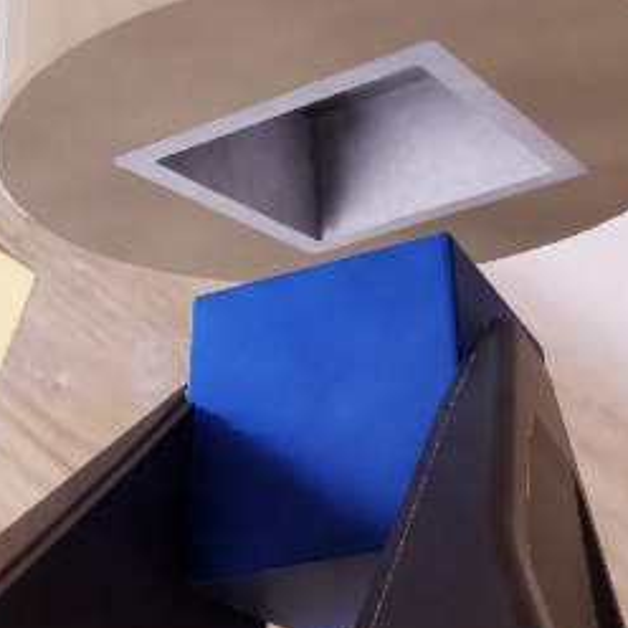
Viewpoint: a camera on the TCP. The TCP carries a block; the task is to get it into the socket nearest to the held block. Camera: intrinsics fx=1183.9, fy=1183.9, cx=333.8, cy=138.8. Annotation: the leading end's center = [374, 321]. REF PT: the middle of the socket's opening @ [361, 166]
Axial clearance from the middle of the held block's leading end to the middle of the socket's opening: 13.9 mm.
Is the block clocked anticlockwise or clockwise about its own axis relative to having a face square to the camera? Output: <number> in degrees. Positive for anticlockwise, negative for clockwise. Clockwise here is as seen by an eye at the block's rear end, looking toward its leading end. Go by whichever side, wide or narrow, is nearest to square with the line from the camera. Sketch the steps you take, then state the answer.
Across its leading end, its midline runs from [258, 349] to [500, 291]
Square to the camera, that would run from [241, 326] to [508, 316]
So it's rolled about 24° anticlockwise
Final answer: 24
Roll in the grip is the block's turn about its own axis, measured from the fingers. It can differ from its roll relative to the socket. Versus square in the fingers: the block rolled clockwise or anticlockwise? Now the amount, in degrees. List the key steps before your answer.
Across its leading end, its midline runs from [258, 349] to [500, 291]
Square in the fingers, that would run from [254, 346] to [503, 294]
So it's rolled about 3° anticlockwise
Final answer: 3° anticlockwise
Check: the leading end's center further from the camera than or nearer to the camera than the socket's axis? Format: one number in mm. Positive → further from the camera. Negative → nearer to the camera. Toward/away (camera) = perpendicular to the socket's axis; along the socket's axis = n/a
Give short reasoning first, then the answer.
Leading end at [374, 321], socket at [361, 166]
Gap along the axis ≈ 13.9 mm
Pushed straight in, it lands at [362, 187]
Its miss has a component of 20.6 px further from the camera
Scale that way ≈ 4.15 px/mm
Offset = 20.6 / 4.15 = 5.0 mm
Final answer: 5.0
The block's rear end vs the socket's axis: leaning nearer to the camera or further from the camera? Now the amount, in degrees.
10° nearer
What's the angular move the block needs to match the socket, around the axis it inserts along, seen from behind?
7 degrees counterclockwise
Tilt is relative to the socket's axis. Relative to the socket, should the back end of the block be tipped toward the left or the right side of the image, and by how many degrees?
Toward the right side, 3 degrees
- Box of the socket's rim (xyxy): [152, 63, 554, 242]
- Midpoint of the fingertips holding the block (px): [359, 370]
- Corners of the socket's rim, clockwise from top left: [152, 161], [418, 63], [554, 171], [319, 242]
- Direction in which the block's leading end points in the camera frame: [-0.02, -0.81, 0.59]
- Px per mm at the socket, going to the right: 10.5
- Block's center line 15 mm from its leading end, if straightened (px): [389, 484]
